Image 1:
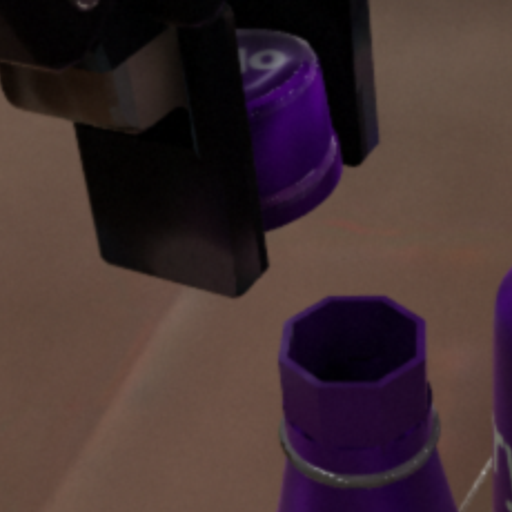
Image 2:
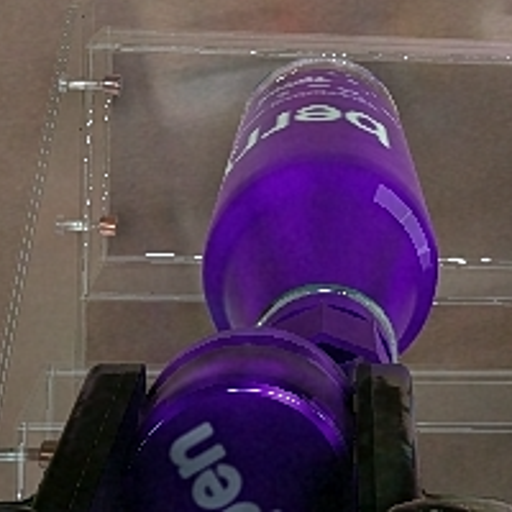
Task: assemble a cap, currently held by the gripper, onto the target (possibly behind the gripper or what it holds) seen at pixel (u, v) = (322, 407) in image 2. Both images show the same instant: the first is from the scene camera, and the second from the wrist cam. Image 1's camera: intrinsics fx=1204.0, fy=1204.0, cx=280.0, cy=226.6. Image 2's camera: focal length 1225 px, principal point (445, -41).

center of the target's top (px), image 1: (353, 339)
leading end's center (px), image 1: (238, 181)
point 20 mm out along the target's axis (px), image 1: (345, 232)
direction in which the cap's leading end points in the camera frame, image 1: [0.18, 0.83, 0.53]
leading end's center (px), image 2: (251, 439)
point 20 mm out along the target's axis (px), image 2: (323, 472)
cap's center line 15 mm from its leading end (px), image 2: (240, 489)
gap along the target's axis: 32 mm
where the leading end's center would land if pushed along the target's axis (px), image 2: (262, 340)
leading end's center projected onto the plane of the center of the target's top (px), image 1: (261, 357)

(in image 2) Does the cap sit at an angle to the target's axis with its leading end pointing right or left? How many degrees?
right, 2°

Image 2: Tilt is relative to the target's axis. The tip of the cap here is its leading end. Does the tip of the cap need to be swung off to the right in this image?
No.

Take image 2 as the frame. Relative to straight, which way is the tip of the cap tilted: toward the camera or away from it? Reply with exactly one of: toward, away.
away

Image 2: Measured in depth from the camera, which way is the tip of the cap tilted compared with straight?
Away from the camera

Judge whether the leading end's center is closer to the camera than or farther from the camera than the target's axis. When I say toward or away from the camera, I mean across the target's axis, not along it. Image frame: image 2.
closer

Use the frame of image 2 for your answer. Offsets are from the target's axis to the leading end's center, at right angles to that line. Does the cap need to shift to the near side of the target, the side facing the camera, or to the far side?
far

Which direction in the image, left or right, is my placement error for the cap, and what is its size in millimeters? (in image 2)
Left, 10 mm

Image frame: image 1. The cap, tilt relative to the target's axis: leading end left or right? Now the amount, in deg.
right, 5°

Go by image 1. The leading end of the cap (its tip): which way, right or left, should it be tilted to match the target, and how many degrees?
Left, 5°

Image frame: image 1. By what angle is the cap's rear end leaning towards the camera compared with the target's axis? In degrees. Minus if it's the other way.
-1
